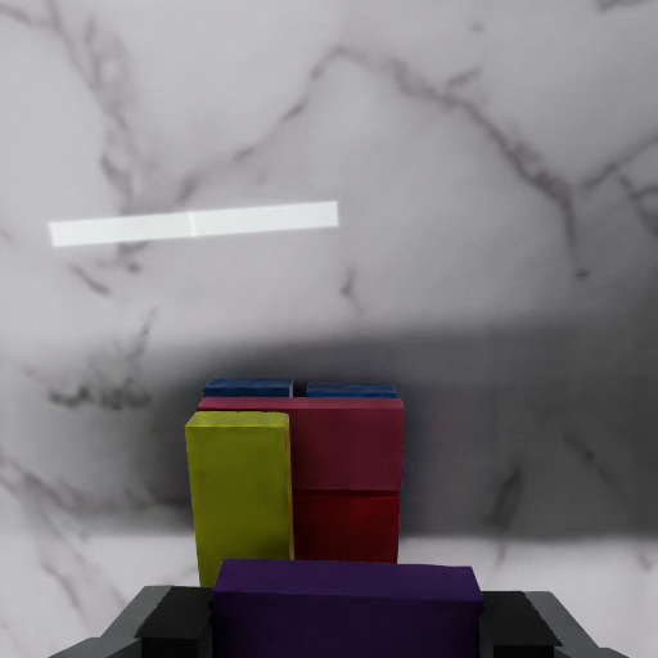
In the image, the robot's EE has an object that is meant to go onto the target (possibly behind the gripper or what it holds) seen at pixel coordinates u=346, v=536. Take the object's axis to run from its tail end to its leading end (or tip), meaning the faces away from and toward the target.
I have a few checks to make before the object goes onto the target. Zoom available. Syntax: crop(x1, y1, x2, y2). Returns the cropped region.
crop(140, 308, 490, 658)
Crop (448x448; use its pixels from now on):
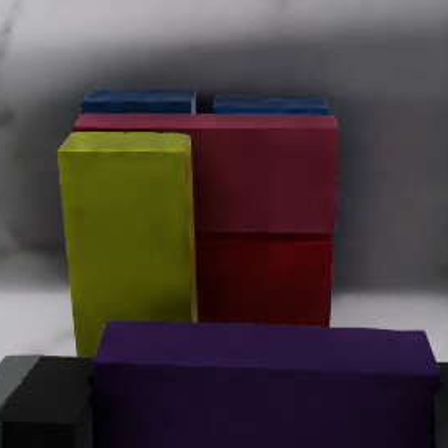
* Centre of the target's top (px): [264, 292]
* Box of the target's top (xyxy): [194, 240, 334, 343]
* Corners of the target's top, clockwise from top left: [194, 240], [334, 242], [331, 343], [197, 340]
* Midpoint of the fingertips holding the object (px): [262, 405]
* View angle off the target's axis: 38°
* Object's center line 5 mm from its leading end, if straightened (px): [263, 410]
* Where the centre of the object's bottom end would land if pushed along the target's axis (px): [263, 291]
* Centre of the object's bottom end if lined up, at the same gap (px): [264, 380]
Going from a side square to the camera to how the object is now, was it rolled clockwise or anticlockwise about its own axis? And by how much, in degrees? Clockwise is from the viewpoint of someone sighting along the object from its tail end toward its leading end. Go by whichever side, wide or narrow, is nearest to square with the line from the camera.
Clockwise, 1°
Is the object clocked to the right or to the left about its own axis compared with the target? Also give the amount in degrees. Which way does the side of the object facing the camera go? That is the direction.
Right, 1°
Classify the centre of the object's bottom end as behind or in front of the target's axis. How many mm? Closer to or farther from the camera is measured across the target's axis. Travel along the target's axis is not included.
0 mm
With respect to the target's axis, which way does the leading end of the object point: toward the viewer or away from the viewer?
Toward
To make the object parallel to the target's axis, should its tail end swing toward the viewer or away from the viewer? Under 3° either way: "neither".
Toward
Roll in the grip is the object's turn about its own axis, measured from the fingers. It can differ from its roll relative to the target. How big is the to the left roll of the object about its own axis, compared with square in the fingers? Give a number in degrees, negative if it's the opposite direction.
-2
